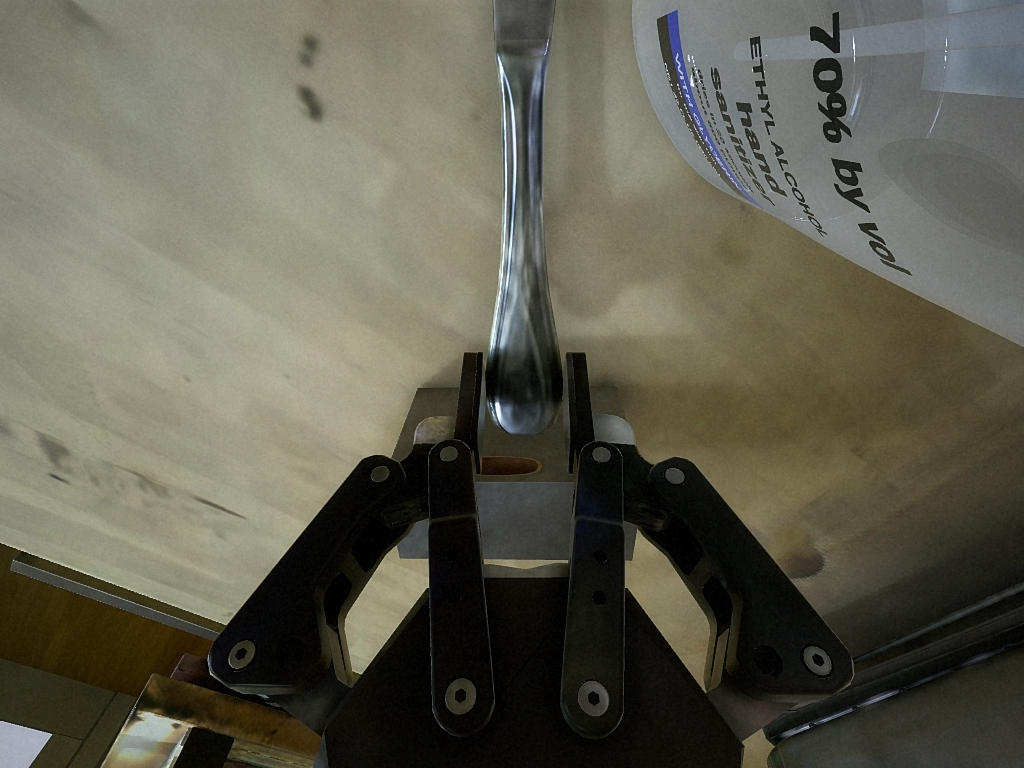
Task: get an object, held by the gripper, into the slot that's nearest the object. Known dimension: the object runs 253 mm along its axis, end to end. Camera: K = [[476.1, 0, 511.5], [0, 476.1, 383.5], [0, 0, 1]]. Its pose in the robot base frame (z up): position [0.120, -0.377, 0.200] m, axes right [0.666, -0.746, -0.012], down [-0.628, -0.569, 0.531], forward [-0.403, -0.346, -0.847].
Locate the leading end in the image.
[523, 436]
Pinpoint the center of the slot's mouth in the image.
[497, 465]
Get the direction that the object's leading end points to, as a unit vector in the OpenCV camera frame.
[0.01, 0.91, 0.42]
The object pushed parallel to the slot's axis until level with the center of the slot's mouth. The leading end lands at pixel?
[524, 462]
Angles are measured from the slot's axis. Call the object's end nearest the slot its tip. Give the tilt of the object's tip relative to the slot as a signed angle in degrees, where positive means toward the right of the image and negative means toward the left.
-2°
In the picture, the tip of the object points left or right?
left
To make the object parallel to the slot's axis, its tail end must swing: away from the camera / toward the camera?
toward
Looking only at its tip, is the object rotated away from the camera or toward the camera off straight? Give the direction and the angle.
Toward the camera, 7°
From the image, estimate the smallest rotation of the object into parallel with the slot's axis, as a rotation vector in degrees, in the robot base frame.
[5, -5, 1]
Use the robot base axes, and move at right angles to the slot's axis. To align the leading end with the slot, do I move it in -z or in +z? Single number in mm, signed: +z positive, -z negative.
1.8
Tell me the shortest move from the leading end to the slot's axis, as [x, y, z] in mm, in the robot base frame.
[-7.4, 7.8, 1.8]
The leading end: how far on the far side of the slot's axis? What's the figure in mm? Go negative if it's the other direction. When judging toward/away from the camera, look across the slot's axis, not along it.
1.3
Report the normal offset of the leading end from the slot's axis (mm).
10.9 mm
